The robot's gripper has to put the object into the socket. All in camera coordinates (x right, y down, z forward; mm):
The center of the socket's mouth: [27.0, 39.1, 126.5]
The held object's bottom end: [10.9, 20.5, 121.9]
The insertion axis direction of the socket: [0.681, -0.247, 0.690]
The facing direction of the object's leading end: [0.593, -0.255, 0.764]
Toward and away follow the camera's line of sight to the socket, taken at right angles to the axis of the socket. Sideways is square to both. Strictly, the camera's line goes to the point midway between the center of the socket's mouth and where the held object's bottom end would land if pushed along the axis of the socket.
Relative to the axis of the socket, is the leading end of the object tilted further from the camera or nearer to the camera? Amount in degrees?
5 deg further
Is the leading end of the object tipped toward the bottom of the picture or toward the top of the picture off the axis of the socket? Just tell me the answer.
Up
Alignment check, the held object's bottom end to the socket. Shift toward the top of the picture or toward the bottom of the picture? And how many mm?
22 mm down
